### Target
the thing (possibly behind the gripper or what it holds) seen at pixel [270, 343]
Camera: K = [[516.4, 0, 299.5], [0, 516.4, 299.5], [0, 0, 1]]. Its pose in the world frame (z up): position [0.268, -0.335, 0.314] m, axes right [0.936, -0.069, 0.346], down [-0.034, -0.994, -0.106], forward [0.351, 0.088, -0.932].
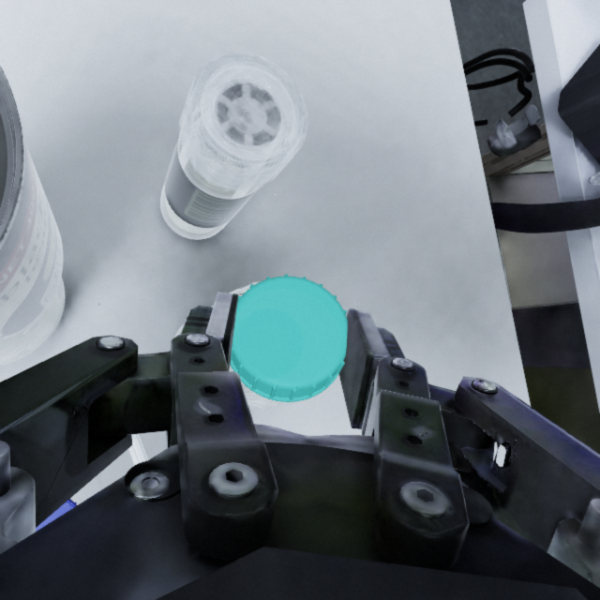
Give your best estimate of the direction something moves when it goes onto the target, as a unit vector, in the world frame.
[0.00, 0.00, -1.00]
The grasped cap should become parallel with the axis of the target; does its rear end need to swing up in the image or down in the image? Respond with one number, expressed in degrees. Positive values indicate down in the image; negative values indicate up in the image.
20
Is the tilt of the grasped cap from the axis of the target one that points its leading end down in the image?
Yes
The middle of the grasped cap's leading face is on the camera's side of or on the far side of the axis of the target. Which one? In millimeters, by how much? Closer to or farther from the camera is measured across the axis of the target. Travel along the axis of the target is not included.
Camera's side, 0.5 mm
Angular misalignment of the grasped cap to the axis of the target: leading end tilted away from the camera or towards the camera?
Away
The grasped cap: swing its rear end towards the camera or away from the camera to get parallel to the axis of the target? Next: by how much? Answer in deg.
Away, 10 degrees
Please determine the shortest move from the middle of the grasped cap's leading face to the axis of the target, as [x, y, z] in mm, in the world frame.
[0.5, -0.3, 0.0]
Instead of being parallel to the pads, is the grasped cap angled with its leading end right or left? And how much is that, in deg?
0 degrees
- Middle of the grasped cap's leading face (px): (286, 341)
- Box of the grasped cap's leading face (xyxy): [225, 286, 345, 402]
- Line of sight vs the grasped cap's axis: 22 degrees
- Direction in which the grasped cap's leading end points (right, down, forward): [-0.14, 0.44, 0.89]
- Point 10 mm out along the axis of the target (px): (279, 343)
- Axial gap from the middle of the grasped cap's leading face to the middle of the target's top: 19.3 mm
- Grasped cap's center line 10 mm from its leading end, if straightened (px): (296, 340)
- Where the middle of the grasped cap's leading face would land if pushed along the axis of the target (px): (269, 343)
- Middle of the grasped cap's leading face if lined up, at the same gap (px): (287, 342)
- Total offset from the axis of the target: 0.5 mm
